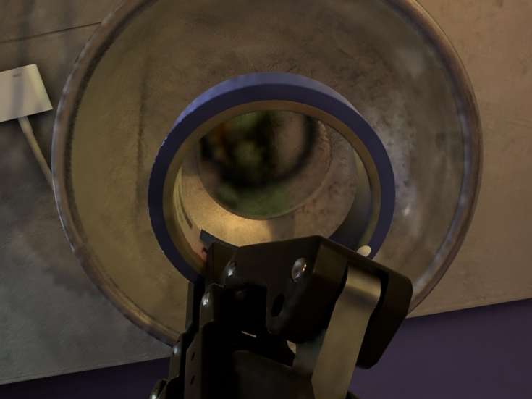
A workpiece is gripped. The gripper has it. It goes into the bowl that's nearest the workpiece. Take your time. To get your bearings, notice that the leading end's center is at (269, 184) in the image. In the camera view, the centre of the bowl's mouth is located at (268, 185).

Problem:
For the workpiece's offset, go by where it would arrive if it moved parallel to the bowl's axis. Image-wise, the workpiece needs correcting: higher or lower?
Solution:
Lower

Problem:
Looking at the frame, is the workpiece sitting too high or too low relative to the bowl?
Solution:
Too high
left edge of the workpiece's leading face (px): (159, 184)
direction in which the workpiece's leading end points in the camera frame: [-0.01, -0.43, 0.90]

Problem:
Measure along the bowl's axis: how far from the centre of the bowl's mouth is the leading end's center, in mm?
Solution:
Hard to tell when looking along the axis: about 3 to 26 mm. A look from the side would help.
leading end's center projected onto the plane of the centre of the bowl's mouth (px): (267, 177)
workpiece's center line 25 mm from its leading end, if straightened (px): (272, 200)
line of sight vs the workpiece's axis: 23°

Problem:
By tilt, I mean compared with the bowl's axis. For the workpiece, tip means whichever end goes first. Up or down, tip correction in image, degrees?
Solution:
Down 9°

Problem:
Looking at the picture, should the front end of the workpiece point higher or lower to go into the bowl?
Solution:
lower
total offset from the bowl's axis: 4 mm
